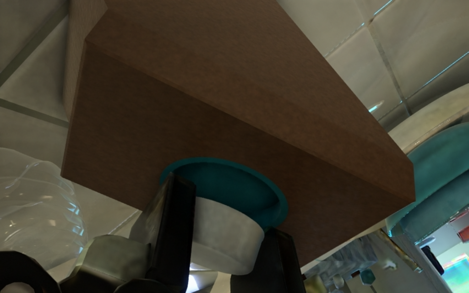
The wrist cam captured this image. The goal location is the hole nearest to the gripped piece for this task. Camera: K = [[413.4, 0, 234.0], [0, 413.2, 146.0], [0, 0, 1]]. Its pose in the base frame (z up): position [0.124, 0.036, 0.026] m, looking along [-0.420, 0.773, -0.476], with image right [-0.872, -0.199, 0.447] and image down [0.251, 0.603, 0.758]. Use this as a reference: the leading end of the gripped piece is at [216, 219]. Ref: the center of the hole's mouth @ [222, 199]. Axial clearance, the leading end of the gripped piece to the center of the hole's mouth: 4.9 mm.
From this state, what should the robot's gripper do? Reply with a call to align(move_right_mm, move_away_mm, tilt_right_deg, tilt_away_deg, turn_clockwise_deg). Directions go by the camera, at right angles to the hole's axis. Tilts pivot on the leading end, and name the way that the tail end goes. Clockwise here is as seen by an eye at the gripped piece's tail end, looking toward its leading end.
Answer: align(0.2, -3.0, 4, -11, 0)

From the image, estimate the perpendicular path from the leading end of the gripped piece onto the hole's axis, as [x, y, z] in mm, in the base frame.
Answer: [-0.1, -3.0, 0.1]

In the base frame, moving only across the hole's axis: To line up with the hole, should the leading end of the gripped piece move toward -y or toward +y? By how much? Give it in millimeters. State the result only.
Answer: -y, 3 mm

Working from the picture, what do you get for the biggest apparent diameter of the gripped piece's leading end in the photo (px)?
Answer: 101 px

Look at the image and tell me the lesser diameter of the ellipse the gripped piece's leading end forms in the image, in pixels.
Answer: 31 px

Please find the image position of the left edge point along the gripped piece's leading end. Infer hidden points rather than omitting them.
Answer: [168, 201]

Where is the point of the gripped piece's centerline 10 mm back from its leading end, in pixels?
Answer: [203, 253]

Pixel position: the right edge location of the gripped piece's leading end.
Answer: [263, 236]

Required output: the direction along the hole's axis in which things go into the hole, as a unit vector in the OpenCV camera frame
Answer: [0.22, -0.74, 0.63]

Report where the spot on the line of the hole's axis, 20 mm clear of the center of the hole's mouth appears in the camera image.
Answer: [203, 265]

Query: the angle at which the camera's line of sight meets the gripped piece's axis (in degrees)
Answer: 72 deg

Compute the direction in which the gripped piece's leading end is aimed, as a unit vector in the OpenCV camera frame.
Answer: [0.32, -0.82, 0.47]

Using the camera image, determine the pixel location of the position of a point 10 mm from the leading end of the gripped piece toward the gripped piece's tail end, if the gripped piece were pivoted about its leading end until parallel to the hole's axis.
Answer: [206, 252]

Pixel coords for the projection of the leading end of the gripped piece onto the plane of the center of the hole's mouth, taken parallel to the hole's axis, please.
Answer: [220, 204]
